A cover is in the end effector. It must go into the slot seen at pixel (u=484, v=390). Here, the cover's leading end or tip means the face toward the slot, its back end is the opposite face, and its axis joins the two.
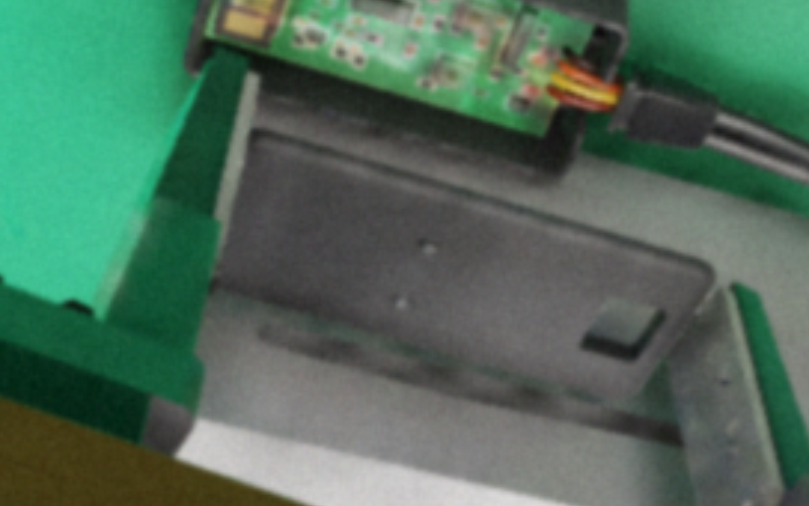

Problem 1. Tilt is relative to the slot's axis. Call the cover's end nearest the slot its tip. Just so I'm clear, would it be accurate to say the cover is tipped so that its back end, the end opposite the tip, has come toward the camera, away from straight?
Yes
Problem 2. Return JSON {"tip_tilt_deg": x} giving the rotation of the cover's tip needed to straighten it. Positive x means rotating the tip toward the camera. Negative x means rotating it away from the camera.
{"tip_tilt_deg": 9}
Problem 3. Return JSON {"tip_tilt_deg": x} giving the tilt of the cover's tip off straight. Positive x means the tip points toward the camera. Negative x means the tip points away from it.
{"tip_tilt_deg": -9}
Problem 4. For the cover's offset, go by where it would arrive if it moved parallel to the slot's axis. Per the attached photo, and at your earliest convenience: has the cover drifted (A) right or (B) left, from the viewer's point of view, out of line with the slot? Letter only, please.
B
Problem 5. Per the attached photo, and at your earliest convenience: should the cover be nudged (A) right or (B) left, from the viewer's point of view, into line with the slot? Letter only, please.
A
